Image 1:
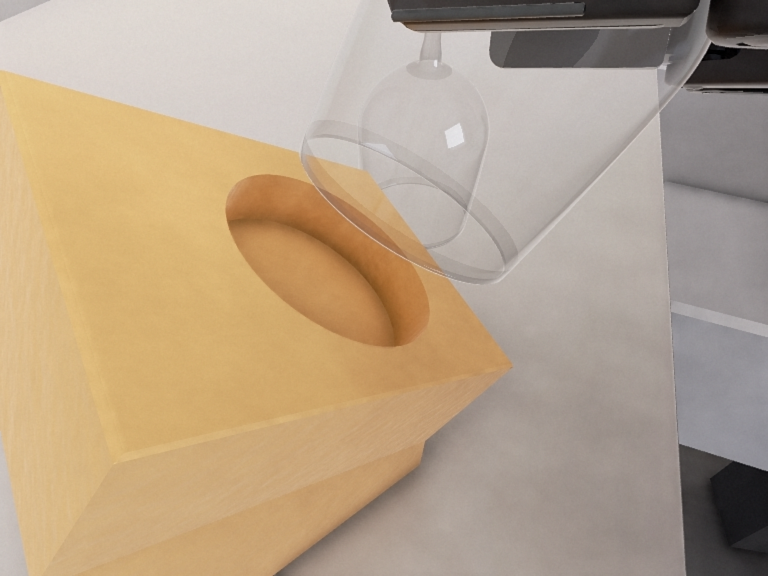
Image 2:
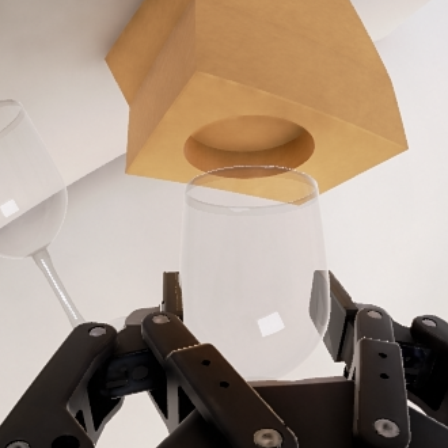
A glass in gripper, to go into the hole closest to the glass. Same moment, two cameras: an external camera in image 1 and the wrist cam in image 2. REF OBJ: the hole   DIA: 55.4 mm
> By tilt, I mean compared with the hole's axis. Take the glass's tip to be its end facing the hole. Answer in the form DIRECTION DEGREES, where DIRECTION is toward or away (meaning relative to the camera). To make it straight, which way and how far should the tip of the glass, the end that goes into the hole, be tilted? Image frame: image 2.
away 5.6

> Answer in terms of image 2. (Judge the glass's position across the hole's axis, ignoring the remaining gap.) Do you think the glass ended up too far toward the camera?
Yes

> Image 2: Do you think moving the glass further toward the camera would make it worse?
Yes

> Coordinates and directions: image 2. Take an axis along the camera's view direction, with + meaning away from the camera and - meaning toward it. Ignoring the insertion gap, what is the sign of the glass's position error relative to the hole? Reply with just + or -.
-
